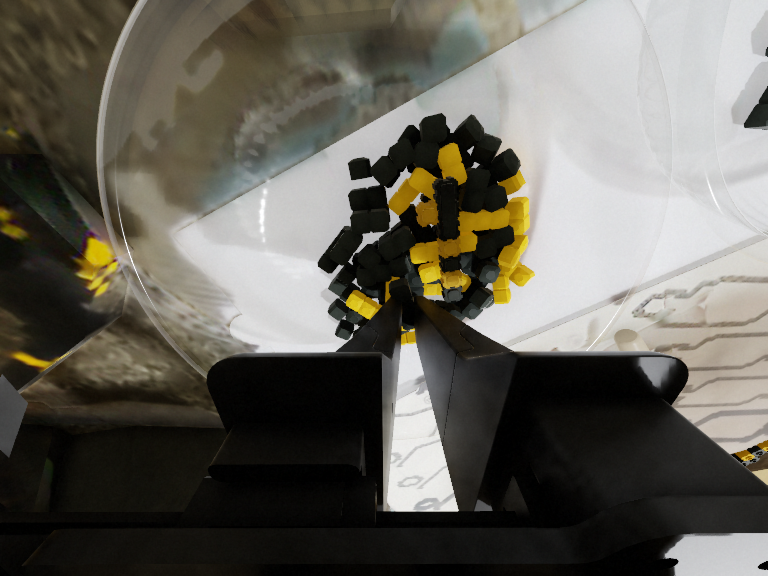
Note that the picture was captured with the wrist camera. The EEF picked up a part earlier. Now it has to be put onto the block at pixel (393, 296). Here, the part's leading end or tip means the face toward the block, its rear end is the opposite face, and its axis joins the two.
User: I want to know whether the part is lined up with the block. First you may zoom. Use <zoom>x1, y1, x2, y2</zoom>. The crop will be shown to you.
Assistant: <zoom>350, 260, 450, 360</zoom>
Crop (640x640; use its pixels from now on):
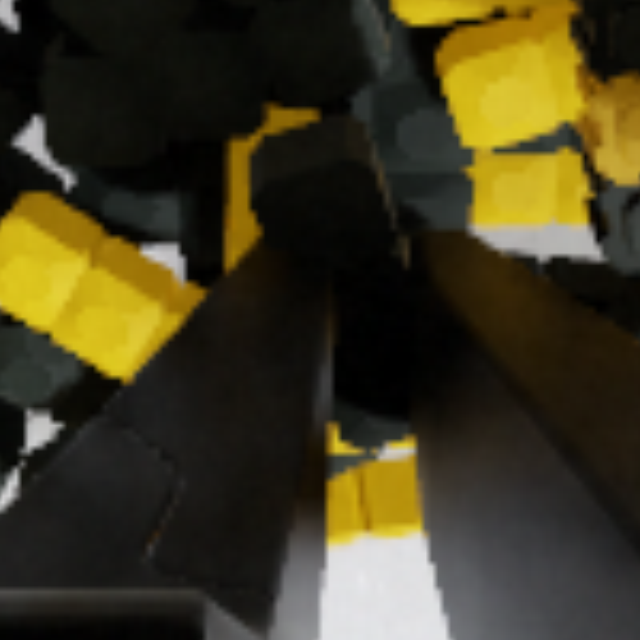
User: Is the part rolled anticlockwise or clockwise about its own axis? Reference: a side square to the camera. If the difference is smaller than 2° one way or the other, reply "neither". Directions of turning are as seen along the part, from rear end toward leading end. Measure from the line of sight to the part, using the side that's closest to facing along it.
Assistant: Anticlockwise
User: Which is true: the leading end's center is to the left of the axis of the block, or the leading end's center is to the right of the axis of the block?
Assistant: Right
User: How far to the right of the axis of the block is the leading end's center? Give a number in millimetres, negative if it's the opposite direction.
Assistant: +4.9
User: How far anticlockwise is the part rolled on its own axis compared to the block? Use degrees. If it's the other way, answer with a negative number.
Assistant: +20
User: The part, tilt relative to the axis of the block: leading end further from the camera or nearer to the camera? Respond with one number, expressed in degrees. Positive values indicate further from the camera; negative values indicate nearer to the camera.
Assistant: -1
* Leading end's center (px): [349, 261]
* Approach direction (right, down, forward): [-0.01, -0.47, 0.88]
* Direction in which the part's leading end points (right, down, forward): [0.00, -0.49, 0.87]
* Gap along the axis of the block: 5.0 mm
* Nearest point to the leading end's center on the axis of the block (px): [281, 266]
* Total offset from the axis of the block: 4.9 mm
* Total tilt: 1°
